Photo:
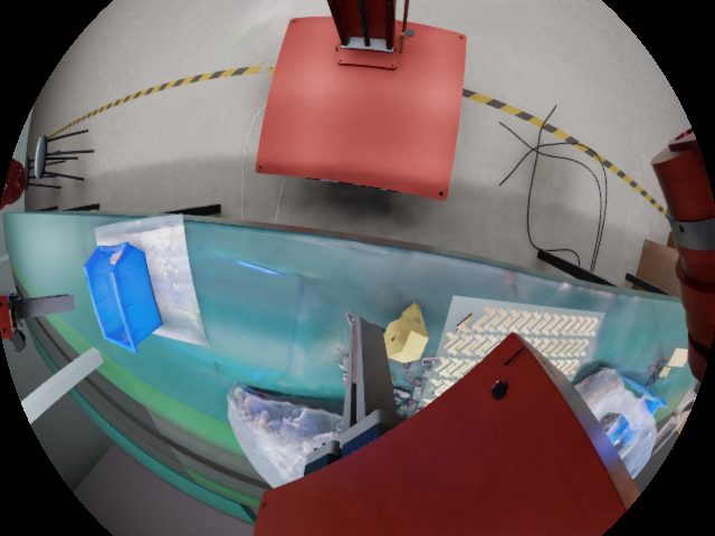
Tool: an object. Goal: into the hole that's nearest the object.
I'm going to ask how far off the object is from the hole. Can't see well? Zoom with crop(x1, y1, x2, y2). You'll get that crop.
crop(320, 290, 440, 410)
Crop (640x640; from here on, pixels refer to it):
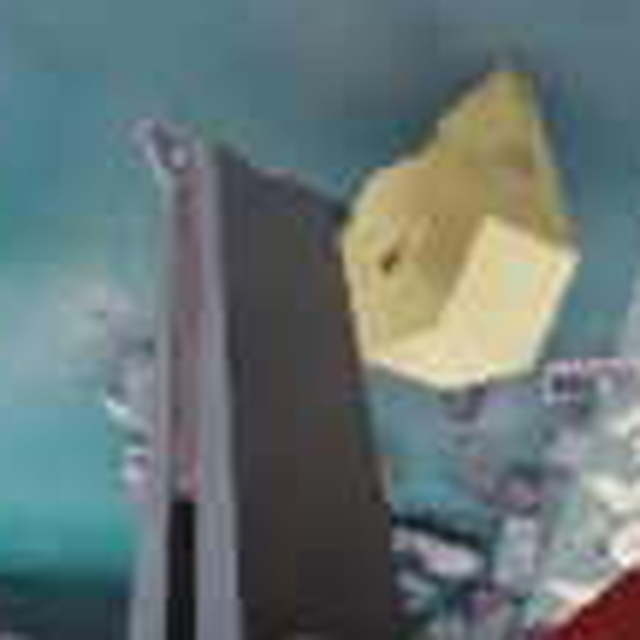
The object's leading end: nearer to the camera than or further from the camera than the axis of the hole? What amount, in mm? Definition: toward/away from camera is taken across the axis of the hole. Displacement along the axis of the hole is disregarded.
nearer, 1.8 mm
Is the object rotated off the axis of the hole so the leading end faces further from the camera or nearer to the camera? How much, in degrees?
Hard to tell from this view: somewhere between 18° nearer and 11° further. I'd look again from closer, or from another side.
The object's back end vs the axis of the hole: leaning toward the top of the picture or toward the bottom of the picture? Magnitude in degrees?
Unclear from this view: probably between 15° up and 14° down. I'd look again from closer, or from another side.
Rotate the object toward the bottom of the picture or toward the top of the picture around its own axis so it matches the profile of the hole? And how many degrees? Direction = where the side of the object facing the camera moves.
Unclear from this view: probably between 0° and 38° down. I'd look again from closer, or from another side.
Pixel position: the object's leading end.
x=329, y=233
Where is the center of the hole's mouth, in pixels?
x=402, y=248
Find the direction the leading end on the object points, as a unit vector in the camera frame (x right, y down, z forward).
[0.80, 0.45, 0.40]
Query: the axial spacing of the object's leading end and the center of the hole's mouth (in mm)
14.3 mm
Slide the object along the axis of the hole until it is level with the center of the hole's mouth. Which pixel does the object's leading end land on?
x=403, y=264
